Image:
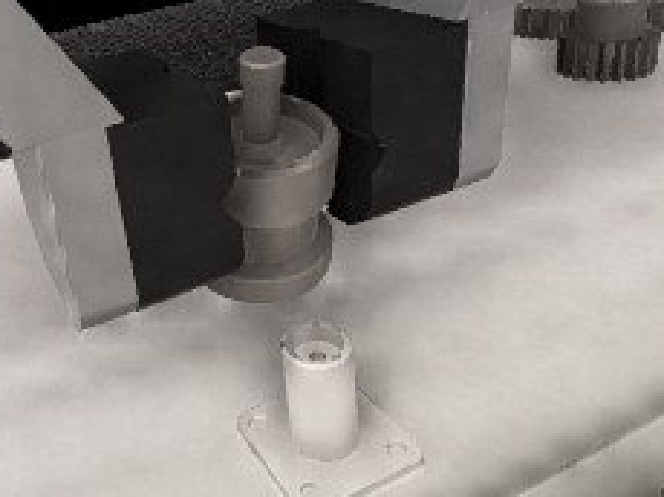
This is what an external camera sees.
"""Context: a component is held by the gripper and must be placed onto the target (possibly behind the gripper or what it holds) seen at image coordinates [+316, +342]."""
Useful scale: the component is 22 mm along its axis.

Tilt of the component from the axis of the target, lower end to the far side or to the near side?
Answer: far side
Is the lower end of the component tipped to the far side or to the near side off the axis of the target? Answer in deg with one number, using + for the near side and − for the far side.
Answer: -12
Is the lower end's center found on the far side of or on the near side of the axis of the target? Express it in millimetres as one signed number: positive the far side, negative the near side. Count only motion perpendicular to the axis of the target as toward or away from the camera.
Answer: -6.1
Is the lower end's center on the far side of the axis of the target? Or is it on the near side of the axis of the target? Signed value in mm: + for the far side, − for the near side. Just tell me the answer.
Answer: -6.1
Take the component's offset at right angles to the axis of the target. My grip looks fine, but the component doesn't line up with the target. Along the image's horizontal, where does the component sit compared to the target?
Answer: To the left of it.
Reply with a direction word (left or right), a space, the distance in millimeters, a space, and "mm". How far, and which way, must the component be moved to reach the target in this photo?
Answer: right 5.4 mm
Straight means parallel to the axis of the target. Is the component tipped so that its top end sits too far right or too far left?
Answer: right
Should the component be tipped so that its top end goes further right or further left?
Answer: left
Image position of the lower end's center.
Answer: (256, 252)
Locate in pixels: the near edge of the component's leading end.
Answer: (257, 307)
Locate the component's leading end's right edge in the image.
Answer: (330, 252)
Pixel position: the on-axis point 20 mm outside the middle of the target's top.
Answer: (303, 194)
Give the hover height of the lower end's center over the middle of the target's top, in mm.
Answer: 17.1
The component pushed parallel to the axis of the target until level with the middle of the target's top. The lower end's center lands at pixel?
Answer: (272, 380)
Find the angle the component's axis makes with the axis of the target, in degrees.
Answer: 14
